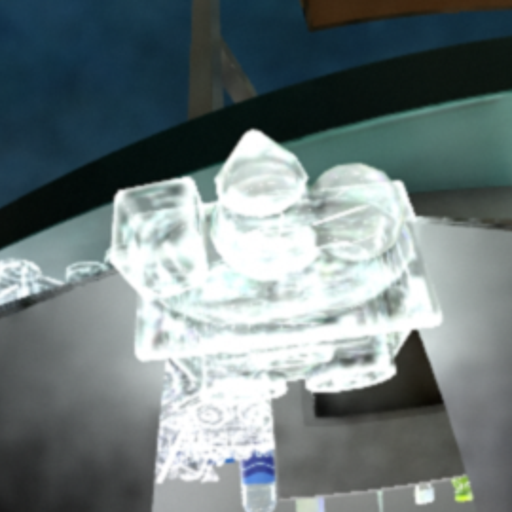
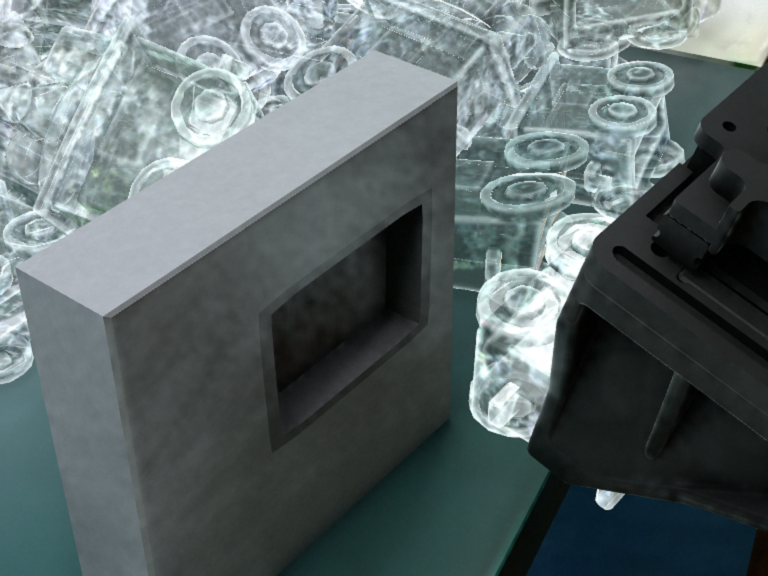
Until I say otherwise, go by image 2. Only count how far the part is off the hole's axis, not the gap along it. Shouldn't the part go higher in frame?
No
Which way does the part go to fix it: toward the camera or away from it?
Toward the camera, 23.2 mm.
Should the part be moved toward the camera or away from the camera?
toward the camera
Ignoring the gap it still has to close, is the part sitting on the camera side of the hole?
No
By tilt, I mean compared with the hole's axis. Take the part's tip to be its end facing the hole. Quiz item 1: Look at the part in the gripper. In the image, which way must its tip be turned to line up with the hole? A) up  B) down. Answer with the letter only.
B
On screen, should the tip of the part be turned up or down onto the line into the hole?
down
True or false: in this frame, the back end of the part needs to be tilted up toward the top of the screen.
True
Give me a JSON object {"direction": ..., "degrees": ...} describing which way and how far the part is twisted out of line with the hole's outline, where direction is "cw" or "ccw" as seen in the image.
{"direction": "ccw", "degrees": 2}
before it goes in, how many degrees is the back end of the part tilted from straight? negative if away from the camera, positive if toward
-3°
